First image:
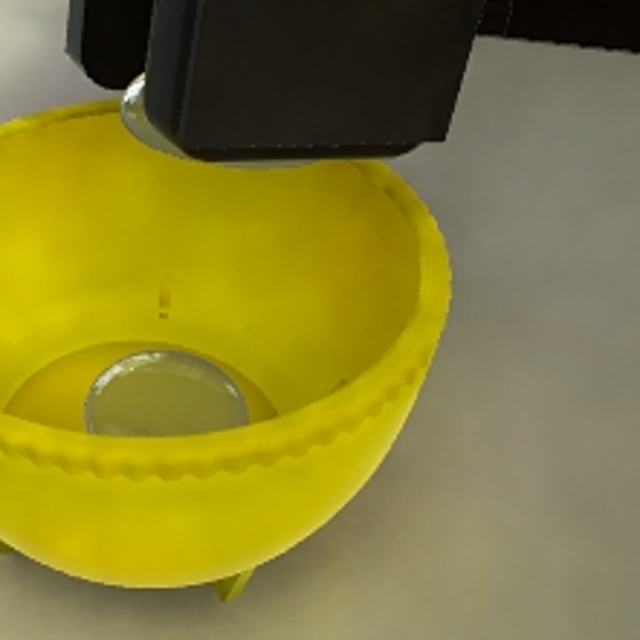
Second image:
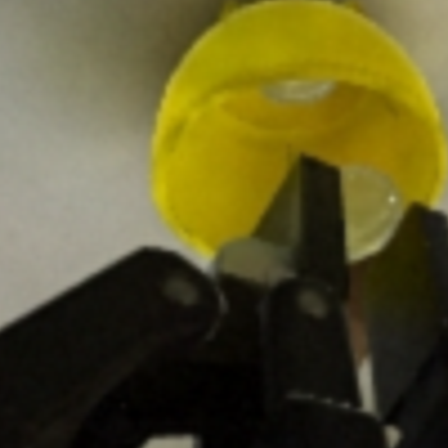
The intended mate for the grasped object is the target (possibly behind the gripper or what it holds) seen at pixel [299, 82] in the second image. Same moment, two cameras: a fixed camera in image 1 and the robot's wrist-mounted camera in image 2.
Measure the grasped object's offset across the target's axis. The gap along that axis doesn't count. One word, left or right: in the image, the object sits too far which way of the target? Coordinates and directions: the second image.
right
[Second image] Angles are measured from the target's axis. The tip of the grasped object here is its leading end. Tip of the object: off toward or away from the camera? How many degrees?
Away, 15°
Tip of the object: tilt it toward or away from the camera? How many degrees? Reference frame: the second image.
Toward, 15°
